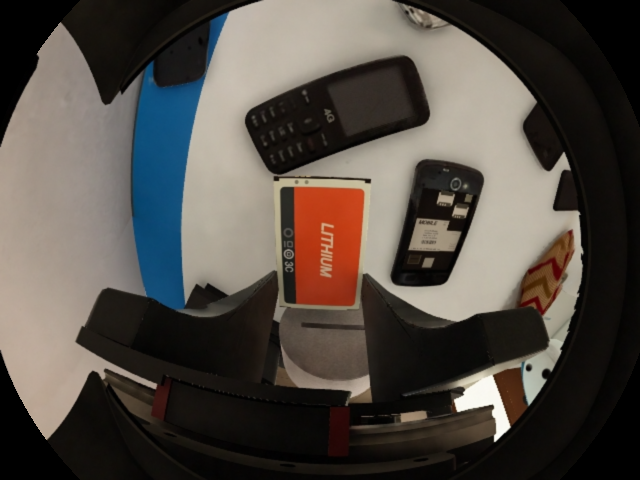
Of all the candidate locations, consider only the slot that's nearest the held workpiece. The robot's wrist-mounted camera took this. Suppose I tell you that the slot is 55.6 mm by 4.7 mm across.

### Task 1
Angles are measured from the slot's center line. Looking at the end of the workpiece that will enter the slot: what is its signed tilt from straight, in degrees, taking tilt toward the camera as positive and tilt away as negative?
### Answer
13°

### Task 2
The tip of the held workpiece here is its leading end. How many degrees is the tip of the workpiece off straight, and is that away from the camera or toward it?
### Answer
13°, toward the camera

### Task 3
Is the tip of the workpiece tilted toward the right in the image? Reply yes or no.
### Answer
yes

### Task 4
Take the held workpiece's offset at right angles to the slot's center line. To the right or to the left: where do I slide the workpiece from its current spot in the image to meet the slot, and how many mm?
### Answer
To the right, 15.4 mm

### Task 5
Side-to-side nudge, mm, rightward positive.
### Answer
15.4 mm
